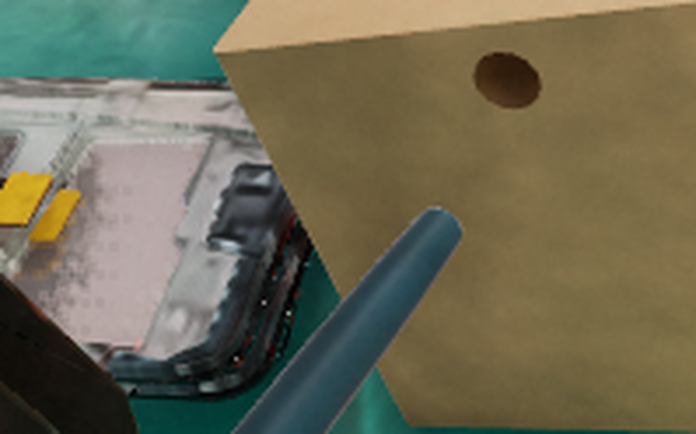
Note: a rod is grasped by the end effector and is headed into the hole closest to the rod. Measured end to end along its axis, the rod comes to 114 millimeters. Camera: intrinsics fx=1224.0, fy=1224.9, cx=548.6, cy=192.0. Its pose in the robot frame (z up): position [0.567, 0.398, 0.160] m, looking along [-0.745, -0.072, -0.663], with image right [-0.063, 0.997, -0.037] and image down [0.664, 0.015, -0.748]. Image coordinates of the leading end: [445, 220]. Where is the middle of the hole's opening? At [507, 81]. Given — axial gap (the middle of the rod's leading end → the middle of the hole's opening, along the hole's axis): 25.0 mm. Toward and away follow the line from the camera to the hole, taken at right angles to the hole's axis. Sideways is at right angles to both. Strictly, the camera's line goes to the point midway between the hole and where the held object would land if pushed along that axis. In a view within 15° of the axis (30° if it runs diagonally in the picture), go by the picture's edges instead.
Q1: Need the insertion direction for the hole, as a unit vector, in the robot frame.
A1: [-0.98, 0.18, 0.00]

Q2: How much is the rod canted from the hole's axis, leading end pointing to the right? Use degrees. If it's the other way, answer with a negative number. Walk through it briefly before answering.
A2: Leading end at [445, 220]
20 mm back along its center line: [340, 355]
If it were straight, that would be at [381, 363]
The difference has a component of 40.4 px to the left
At about 10.63 px/mm, that's 40.4 / 10.63 = 3.8 mm
Its rear end leans asin(3.8 / 20) = 11° that way, so its leading end points to the right
Final answer: 11

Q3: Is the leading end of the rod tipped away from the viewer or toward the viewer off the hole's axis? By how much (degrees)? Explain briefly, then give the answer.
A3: If it were straight, the rod would be seen about 47° from end-on
It's seen about 54° from end-on
Its rear end leans 54 - 47 = 7° away from the viewer, so its leading end points toward the viewer
Final answer: toward, 7°

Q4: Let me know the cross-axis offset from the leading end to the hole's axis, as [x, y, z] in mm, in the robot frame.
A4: [0.0, -0.2, 0.1]
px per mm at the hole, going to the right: 8.3
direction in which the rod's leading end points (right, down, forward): [0.45, -0.63, 0.64]
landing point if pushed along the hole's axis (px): [508, 82]
